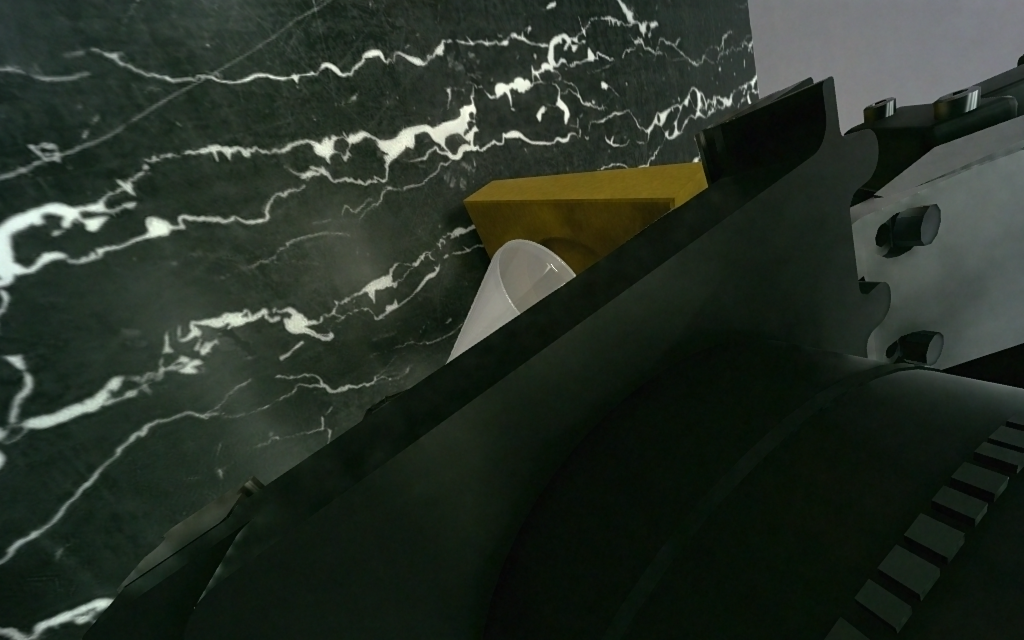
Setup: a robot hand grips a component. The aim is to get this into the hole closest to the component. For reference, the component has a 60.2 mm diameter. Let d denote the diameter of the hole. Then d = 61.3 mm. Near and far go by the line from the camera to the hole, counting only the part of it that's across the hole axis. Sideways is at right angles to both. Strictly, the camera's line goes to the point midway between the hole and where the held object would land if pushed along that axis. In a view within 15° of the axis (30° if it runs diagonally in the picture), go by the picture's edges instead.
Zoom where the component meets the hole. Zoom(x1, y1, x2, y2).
zoom(380, 70, 710, 400)
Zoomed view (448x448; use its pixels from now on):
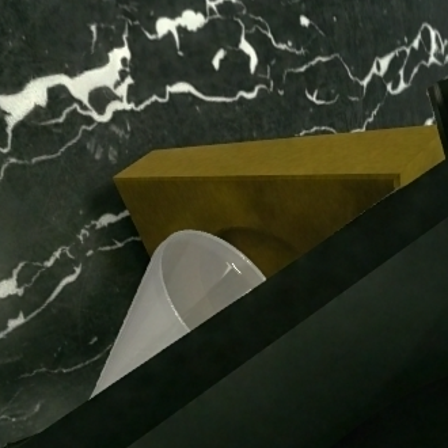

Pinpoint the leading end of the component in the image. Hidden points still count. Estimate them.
[219, 307]

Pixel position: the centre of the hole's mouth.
[269, 309]

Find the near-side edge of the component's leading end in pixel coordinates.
[256, 266]

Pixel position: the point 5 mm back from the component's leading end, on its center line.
[210, 315]

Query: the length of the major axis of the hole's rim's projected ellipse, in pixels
192 px

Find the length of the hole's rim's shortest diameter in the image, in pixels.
109 px

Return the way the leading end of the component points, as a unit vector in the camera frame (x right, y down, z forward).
[0.69, -0.59, 0.42]

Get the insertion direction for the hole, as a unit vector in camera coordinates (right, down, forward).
[0.68, -0.63, 0.37]

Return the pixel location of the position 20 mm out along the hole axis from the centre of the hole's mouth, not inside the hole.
[230, 348]

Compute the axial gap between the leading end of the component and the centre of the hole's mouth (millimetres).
5.0 mm

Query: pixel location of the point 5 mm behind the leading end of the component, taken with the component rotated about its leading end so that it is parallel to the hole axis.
[210, 315]

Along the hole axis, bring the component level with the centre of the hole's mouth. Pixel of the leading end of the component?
[228, 298]

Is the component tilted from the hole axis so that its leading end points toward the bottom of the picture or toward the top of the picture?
Down

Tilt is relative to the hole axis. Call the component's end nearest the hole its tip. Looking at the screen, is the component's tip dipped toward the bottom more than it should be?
Yes

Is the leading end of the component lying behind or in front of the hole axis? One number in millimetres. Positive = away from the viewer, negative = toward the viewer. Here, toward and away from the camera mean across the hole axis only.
13.8

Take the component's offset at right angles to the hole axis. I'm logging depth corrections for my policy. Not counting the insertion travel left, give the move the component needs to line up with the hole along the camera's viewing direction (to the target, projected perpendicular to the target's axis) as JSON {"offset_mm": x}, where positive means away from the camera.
{"offset_mm": -13.8}

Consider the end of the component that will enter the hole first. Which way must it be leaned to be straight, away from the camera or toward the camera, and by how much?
Toward the camera, 3°
